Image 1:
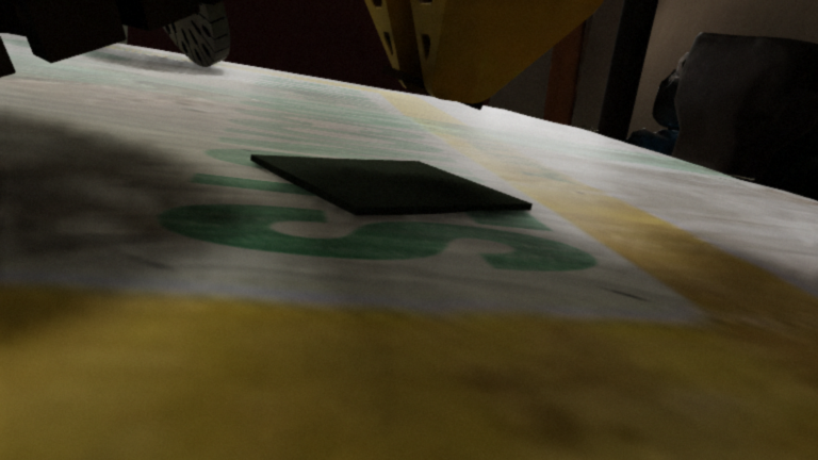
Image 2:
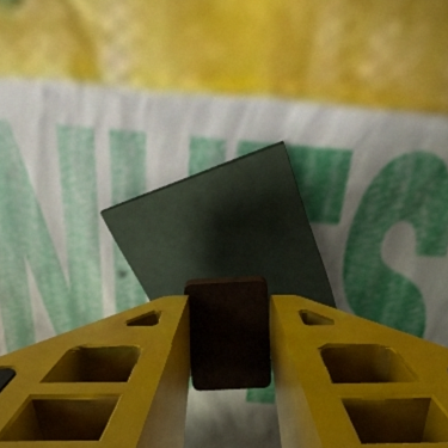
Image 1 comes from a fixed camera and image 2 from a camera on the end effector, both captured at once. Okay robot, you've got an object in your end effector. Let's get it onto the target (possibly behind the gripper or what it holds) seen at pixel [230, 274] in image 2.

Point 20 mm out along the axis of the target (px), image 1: x=406, y=103
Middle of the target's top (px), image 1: x=393, y=179
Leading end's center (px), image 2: x=228, y=331
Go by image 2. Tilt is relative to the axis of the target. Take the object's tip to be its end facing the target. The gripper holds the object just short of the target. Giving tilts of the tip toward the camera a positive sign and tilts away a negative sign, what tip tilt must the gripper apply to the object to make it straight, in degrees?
+10°
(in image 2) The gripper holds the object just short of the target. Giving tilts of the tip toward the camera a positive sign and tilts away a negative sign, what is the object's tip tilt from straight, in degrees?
-10°
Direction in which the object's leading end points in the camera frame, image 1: [-0.35, 0.90, 0.25]
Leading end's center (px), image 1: x=430, y=91
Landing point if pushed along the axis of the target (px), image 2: x=230, y=256
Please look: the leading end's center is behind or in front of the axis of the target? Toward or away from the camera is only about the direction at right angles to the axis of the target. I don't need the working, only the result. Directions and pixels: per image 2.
In front
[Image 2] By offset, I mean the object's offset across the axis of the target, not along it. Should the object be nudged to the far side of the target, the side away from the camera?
Yes
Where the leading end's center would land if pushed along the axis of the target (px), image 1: x=413, y=181
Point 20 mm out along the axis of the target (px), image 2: x=229, y=337
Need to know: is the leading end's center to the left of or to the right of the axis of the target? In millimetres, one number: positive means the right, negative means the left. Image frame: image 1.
5.5
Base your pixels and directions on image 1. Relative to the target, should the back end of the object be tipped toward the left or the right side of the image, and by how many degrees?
Toward the left side, 10 degrees
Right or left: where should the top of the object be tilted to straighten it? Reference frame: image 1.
left
